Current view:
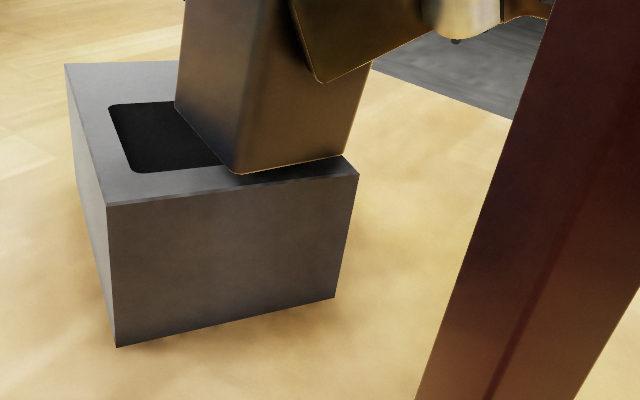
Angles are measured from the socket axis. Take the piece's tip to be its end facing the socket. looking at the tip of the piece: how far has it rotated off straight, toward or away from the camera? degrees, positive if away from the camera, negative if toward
+3°
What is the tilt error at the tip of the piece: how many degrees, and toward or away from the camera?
3° away from the camera
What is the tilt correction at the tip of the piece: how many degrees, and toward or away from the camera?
3° toward the camera
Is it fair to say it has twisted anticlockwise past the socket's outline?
Yes
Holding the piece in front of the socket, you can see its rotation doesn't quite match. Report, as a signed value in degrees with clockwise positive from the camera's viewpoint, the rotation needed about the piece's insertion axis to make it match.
+11 degrees
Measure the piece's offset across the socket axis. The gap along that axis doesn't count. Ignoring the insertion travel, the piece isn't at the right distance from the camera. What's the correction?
Move it farther from the camera.
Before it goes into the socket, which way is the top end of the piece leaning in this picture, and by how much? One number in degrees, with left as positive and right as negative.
-5°
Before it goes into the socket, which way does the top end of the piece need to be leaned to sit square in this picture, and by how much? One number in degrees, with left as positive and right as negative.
5°
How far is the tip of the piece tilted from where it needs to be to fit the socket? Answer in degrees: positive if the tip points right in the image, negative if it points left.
-5°
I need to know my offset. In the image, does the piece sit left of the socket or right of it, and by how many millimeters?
Right of it, 18 mm
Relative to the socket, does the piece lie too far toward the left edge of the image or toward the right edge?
It lies too far toward the right edge.
